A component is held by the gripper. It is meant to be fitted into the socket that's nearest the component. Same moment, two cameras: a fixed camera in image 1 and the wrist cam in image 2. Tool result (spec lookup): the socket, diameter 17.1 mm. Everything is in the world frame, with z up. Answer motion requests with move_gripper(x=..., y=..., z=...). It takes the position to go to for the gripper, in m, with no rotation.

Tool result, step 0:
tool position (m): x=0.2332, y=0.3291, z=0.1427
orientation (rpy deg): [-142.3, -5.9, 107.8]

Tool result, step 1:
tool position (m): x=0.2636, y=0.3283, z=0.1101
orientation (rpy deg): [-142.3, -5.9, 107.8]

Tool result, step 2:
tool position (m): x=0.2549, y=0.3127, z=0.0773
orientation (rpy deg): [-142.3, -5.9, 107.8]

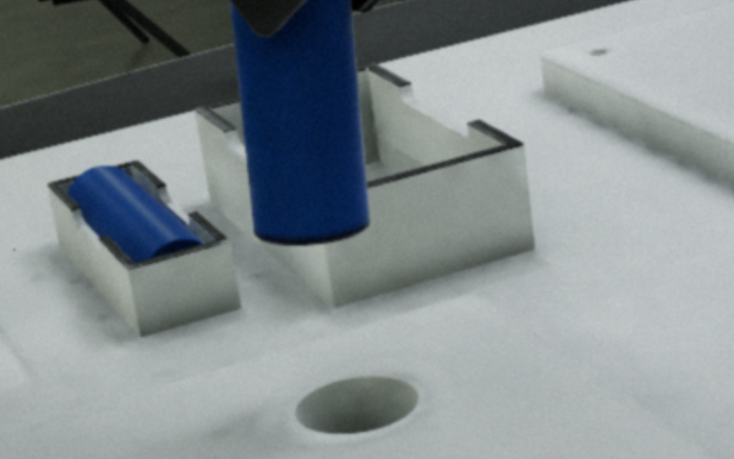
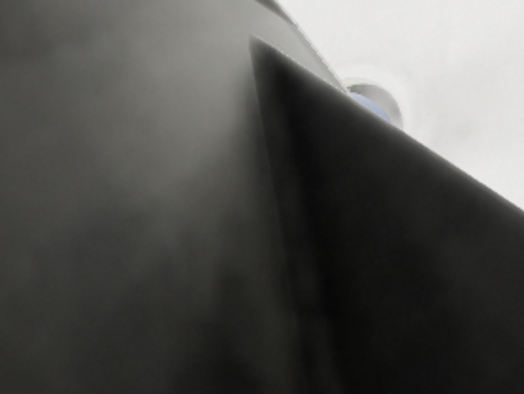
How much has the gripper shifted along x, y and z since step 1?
x=-0.0087, y=-0.0156, z=-0.0328
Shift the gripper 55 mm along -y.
move_gripper(x=0.2549, y=0.2577, z=0.0773)
